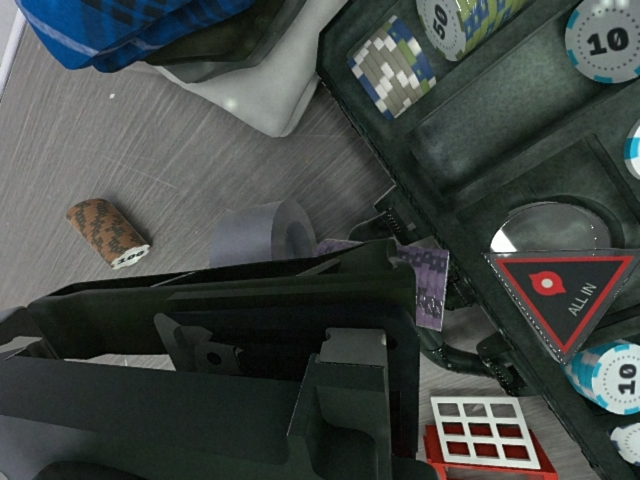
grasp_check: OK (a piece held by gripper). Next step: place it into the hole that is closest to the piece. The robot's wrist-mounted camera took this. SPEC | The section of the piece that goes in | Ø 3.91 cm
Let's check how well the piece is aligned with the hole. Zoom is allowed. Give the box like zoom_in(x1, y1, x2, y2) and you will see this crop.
zoom_in(200, 100, 490, 390)
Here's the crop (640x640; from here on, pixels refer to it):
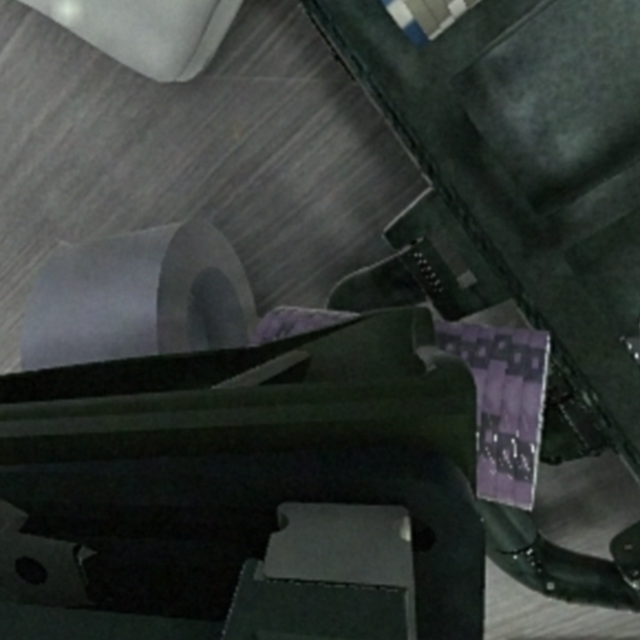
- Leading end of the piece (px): (277, 374)
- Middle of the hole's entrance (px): (222, 343)
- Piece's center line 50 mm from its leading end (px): (461, 404)
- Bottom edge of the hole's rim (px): (231, 422)
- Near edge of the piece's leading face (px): (240, 377)
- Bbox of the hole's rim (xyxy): [186, 266, 250, 423]
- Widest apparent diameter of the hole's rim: 158 px
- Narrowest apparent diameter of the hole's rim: 61 px
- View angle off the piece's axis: 63°
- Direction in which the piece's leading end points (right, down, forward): [-0.86, -0.08, 0.50]
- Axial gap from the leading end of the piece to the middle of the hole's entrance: 11.8 mm
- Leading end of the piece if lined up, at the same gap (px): (263, 338)
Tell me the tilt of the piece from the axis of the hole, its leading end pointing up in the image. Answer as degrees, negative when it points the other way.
13
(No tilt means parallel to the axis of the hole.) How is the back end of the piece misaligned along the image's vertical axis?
Tilted down
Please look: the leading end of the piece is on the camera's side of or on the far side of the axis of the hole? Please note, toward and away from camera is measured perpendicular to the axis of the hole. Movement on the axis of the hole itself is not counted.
Far side
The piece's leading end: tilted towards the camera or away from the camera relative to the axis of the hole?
Away
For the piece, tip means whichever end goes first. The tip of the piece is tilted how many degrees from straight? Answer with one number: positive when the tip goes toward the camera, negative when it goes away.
-12°
